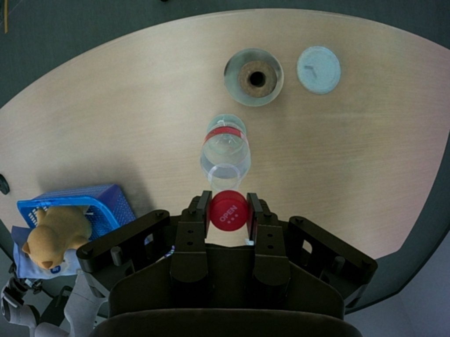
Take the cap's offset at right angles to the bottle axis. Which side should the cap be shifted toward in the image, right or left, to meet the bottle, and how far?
Left, 4 mm
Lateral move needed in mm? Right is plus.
-4 mm
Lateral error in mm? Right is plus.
4 mm
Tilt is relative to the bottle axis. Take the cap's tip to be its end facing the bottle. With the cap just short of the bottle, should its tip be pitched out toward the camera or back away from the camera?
Out toward the camera
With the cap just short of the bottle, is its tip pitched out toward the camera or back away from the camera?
Back away from the camera
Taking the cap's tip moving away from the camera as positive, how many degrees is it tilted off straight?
13°
